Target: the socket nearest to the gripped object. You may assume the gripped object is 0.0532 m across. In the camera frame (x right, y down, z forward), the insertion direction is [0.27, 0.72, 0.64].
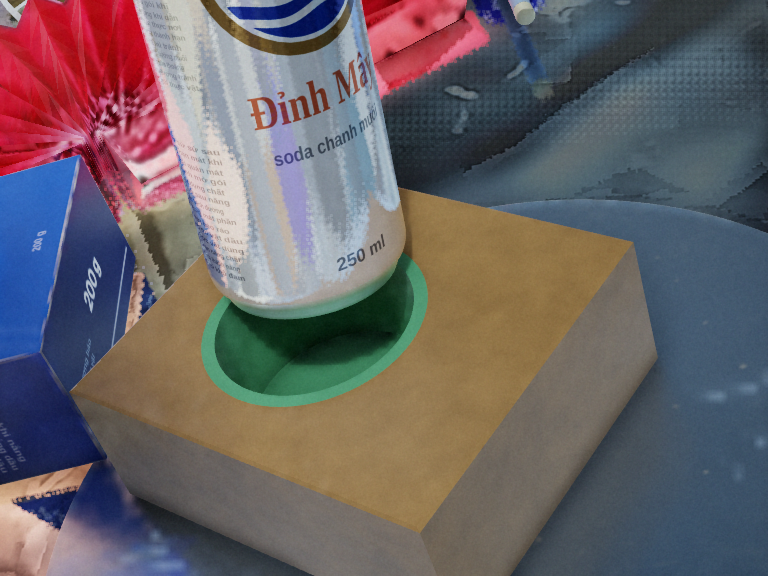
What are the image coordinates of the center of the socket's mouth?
[313, 318]
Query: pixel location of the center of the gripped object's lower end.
[312, 273]
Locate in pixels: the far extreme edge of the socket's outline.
[289, 259]
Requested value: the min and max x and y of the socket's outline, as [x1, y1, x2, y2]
[215, 247, 413, 395]
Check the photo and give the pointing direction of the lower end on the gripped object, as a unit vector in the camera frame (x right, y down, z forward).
[0.18, 0.85, 0.50]
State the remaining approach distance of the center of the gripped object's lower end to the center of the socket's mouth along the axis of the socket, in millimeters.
7 mm
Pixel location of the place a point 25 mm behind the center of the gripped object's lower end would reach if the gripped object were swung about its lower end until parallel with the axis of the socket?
[283, 202]
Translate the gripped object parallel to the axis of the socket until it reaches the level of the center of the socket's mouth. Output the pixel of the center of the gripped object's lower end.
[321, 293]
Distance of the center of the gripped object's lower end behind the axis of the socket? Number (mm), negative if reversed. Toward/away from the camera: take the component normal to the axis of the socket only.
8
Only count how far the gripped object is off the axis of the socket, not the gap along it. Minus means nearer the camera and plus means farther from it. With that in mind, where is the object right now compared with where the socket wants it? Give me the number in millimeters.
+8 mm
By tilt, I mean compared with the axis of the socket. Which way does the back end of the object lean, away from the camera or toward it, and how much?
Away from the camera, 9.2 degrees.
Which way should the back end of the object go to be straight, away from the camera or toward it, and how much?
Toward the camera, 9.2 degrees.
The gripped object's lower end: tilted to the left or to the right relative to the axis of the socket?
left
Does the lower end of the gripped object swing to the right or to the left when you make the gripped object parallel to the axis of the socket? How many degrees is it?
8.0° right
